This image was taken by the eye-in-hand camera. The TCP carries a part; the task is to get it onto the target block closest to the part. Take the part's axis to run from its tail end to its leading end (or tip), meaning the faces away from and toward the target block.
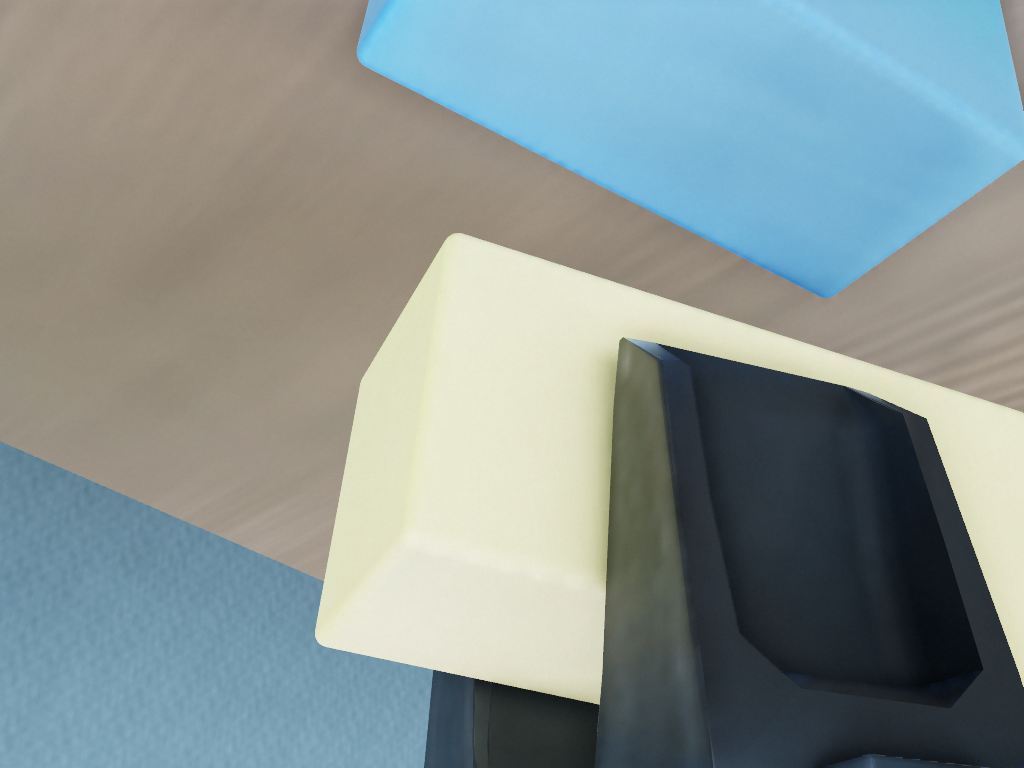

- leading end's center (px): (687, 393)
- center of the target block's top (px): (696, 110)
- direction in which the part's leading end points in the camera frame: [0.09, -0.86, 0.51]
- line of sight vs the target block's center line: 42°
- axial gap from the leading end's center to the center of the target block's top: 19.2 mm
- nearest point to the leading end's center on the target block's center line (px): (695, 259)

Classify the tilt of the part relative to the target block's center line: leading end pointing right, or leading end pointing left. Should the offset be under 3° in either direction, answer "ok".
ok

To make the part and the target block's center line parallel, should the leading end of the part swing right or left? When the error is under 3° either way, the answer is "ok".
ok

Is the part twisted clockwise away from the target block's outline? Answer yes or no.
No

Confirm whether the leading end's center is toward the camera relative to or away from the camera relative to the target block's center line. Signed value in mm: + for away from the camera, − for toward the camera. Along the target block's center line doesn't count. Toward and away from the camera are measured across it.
+20.6

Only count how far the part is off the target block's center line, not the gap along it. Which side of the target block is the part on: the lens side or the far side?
the far side

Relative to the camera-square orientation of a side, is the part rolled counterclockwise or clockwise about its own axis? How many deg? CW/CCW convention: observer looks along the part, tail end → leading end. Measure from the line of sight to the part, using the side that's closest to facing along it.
clockwise, 28°

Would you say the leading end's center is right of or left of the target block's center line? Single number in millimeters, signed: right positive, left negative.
-0.6

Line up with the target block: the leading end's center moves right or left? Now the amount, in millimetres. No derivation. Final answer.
right, 0.6 mm

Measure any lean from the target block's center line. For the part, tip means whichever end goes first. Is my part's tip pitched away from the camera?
No.
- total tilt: 4°
